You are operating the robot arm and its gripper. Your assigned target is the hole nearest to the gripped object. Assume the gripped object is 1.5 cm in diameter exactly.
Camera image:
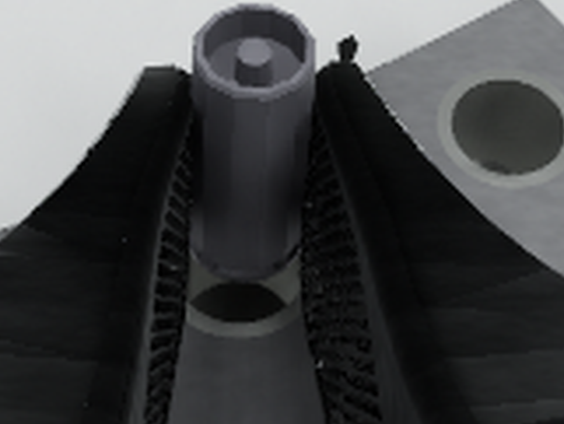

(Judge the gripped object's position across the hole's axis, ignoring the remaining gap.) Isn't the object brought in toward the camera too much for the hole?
No
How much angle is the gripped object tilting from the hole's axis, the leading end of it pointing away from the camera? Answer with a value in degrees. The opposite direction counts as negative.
-2
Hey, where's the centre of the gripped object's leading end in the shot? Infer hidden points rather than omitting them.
[244, 231]
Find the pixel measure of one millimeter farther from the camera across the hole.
6.8
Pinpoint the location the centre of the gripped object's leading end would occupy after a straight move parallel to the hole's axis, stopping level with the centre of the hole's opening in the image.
[244, 249]
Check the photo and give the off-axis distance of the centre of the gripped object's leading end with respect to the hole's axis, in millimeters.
2.4 mm
